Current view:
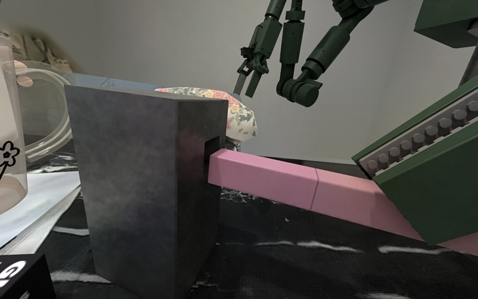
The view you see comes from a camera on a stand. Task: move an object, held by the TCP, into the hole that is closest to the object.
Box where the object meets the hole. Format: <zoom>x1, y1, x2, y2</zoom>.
<zoom>160, 100, 310, 250</zoom>
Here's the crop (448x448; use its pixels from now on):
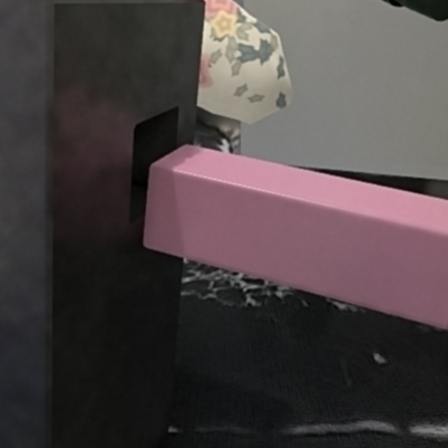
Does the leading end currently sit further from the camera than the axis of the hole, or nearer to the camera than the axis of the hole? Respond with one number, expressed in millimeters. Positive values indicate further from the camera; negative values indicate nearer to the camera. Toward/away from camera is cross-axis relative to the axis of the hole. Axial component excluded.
+2.1
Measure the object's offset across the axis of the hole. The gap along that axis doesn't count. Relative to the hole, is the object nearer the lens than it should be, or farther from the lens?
Farther
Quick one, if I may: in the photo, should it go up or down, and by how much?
Up, 4.3 mm
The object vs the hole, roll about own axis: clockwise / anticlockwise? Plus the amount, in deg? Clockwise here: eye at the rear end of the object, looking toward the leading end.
Clockwise, 1°
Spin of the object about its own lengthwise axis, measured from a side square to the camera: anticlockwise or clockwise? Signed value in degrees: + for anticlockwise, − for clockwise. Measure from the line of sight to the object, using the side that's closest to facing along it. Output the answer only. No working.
+23
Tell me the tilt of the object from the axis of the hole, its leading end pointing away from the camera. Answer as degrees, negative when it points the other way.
-1
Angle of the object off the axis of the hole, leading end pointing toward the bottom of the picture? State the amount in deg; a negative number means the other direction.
0
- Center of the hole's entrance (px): (155, 161)
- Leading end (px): (163, 192)
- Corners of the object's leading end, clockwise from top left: (148, 163), (184, 142), (176, 216), (140, 248)
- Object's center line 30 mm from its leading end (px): (360, 240)
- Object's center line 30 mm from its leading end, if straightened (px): (360, 238)
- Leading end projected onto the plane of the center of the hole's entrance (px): (154, 190)
